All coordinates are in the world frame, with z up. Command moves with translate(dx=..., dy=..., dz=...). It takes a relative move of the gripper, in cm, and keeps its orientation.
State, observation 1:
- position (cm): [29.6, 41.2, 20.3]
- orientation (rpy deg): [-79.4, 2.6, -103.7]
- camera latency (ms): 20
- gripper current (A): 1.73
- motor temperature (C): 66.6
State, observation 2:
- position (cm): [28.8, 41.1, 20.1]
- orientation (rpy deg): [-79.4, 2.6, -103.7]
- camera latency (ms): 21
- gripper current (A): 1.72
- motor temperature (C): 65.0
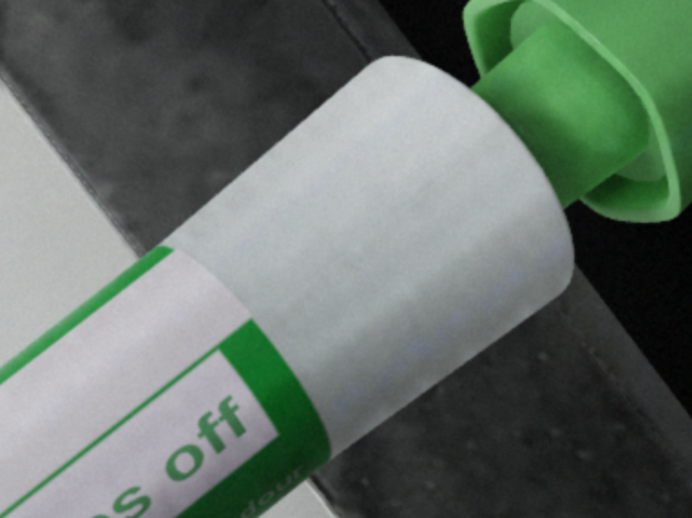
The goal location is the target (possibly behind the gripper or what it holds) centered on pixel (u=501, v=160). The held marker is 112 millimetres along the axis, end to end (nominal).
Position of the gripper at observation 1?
[29.6, 41.2, 20.3]
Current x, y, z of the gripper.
[28.8, 41.1, 20.1]
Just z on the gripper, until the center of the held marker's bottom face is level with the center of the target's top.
translate(dx=0.0, dy=0.0, dz=-0.2)
